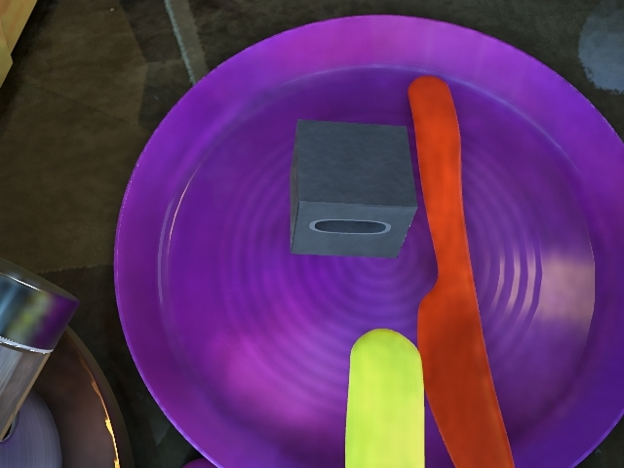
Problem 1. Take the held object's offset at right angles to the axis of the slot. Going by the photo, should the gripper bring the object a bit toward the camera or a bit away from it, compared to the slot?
A bit toward the camera, 4.4 mm.
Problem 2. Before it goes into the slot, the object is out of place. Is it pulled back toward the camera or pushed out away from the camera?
Pushed out
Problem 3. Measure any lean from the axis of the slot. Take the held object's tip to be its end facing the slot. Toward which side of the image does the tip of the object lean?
Right
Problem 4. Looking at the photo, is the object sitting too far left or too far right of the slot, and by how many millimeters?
Too far right, 7.1 mm
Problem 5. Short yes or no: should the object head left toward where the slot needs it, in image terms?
Yes
